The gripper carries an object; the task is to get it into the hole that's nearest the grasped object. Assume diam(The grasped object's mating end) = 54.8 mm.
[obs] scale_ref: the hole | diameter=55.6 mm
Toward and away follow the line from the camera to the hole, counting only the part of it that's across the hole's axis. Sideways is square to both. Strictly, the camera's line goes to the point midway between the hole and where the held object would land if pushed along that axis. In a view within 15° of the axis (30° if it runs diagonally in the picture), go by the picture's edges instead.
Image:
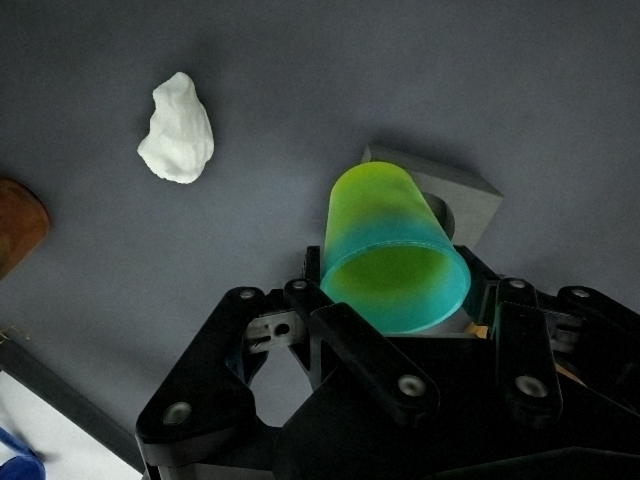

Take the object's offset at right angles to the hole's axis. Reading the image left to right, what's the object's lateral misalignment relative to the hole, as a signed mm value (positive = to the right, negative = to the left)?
-17.5 mm
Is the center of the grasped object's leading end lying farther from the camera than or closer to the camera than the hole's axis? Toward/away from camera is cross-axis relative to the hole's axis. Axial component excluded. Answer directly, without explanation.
closer
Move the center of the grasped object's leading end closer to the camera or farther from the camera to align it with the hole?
farther
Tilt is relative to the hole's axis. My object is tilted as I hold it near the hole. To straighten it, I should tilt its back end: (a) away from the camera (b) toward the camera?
b
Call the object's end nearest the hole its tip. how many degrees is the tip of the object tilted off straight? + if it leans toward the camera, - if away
+13.3°
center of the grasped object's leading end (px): [372, 197]
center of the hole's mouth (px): [411, 230]
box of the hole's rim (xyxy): [369, 191, 455, 265]
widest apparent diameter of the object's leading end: 85 px
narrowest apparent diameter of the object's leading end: 68 px
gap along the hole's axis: 7.1 mm
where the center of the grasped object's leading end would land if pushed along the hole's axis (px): [371, 193]
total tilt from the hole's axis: 13.3 degrees
